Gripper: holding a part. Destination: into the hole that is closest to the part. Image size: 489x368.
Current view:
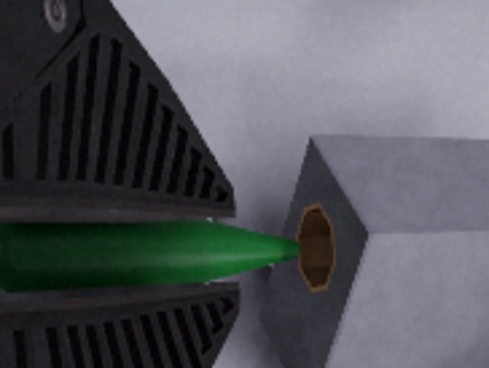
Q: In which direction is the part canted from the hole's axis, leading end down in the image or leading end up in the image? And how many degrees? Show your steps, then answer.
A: Leading end at (295, 248)
30 mm back along its center line: (113, 254)
If it were straight, that would be at (101, 254)
The difference has a component of 0.4 px down in the image
At about 6.9 px/mm, that's 0.4 / 6.9 = 0.1 mm
Its tail end leans asin(0.1 / 30) = 0° that way
Answer: 0°

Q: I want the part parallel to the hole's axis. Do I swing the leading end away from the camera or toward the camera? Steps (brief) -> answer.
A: If it were straight, the part would be seen about 66° from end-on
It's seen about 58° from end-on
Its tail end leans 66 - 58 = 8° toward the camera, so its leading end points away from the camera
Answer: Toward
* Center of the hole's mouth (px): (315, 248)
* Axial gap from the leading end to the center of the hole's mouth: 3.6 mm
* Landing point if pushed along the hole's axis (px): (317, 248)
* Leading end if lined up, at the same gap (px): (294, 248)
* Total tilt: 8°
